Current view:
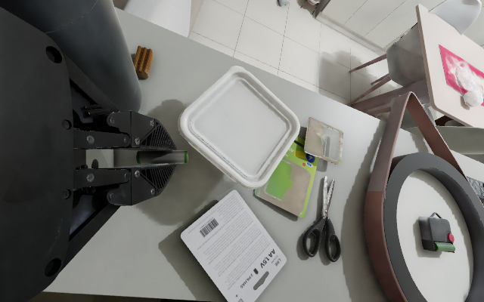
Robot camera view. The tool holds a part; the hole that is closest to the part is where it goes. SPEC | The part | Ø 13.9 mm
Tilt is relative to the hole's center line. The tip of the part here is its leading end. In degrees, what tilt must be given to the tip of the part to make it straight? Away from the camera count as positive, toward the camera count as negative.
-4°
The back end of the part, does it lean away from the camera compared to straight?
No
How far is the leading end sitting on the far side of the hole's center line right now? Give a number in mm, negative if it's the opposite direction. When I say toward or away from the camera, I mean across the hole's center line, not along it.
12.2
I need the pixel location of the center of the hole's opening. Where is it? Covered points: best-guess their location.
(95, 167)
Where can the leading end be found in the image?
(136, 157)
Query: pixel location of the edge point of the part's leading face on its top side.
(136, 150)
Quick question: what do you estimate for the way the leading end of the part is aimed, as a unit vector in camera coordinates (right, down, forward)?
[-0.97, 0.00, -0.26]
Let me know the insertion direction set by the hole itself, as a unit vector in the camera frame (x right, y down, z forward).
[-0.94, -0.01, -0.33]
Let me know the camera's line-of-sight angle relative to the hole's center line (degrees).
70°
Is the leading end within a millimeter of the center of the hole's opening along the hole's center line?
no
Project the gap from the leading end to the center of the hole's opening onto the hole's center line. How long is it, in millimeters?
30.6 mm
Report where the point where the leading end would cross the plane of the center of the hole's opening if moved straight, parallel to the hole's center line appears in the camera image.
(100, 157)
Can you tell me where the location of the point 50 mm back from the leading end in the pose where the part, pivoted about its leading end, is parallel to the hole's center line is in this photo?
(187, 157)
